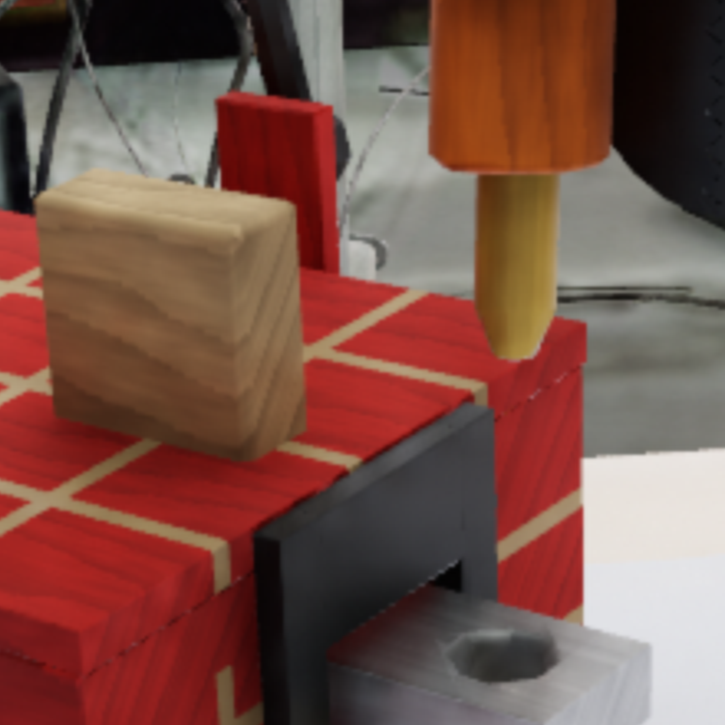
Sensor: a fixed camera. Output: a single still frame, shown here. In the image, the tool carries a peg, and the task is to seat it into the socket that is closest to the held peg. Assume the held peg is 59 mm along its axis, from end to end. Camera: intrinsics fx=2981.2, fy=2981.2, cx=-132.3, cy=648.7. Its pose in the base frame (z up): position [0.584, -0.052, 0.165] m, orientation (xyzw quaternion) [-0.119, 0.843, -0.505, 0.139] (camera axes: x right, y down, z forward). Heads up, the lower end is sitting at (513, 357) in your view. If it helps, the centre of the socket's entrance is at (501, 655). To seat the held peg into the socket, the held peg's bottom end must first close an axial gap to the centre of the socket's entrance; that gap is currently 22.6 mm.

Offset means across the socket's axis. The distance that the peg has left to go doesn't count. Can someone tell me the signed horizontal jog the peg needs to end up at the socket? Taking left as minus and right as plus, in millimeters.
-1.4 mm
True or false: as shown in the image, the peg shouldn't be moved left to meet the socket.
False
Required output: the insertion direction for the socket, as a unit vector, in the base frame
[0.00, 0.00, -1.00]
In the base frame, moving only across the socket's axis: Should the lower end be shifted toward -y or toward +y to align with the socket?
+y
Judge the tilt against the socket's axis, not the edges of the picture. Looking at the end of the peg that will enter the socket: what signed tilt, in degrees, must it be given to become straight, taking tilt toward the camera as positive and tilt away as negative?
-13°
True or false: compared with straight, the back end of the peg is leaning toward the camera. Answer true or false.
false
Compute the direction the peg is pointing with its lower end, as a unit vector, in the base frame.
[0.00, 0.22, -0.97]
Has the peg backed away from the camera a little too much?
Yes
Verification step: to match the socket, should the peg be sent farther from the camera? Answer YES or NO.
NO
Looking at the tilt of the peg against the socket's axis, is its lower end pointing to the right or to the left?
left
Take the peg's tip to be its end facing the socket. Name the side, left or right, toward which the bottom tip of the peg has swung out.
left
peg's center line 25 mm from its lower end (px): (521, 36)
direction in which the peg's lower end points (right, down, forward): [0.03, 0.97, 0.26]
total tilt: 13°
